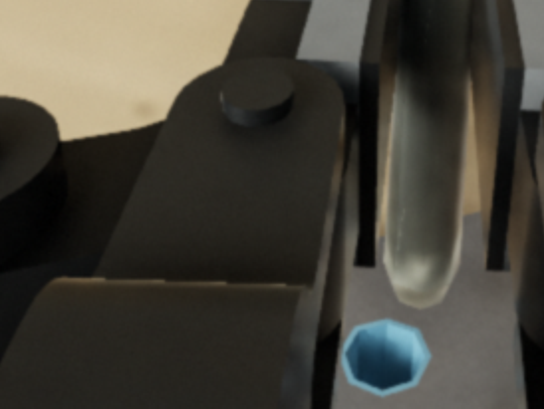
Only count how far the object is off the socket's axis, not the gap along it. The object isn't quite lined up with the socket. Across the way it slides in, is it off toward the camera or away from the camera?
away

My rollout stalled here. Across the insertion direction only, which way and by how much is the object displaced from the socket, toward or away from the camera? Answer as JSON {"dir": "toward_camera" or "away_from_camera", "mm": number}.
{"dir": "away_from_camera", "mm": 4.4}

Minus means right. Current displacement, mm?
-4.4 mm
